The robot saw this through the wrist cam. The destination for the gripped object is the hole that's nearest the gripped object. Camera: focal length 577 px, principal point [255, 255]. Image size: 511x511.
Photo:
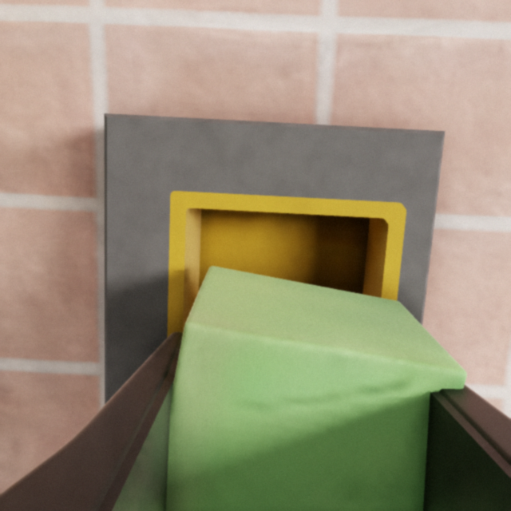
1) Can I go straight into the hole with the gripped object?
Not yet. Swing the gripped object's back end 3° left, pivoting on its leading end. Twist it 8° counterclockwise, as seen from its back end. Move the gripped object 0.7 mm left and 10.9 mm towards the camera. Then guide it straight in.
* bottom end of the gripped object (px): [285, 373]
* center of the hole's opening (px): [280, 311]
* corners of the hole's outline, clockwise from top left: [186, 207], [389, 218], [369, 410], [180, 397]
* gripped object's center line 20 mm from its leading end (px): [294, 429]
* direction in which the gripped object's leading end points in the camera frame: [-0.01, -0.20, 0.98]
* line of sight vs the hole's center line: 17°
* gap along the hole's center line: 2.3 mm
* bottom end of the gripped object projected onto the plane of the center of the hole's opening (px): [285, 368]
